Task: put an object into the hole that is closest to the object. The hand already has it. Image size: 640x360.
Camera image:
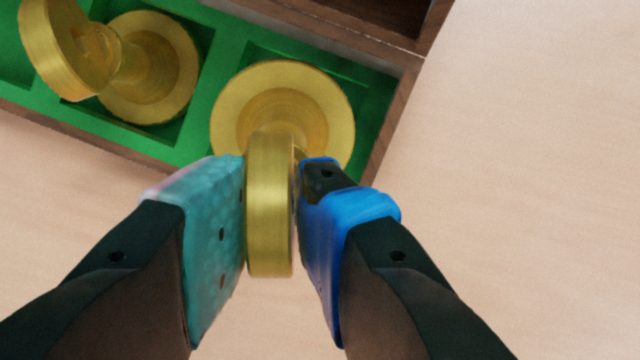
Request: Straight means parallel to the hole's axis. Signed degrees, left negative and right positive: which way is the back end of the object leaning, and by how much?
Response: +6°
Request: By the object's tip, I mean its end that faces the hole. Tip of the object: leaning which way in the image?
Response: Left
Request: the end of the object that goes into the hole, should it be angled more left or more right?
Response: right
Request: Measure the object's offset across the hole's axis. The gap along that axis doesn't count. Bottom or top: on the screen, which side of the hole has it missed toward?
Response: bottom
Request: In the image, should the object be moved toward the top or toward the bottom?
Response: Top
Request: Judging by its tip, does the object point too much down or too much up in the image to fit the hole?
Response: up
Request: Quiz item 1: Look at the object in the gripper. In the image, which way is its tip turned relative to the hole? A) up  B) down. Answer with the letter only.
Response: A
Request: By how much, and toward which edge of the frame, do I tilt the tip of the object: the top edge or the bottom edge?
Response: 14° toward the bottom edge
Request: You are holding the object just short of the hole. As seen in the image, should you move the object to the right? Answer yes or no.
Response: No
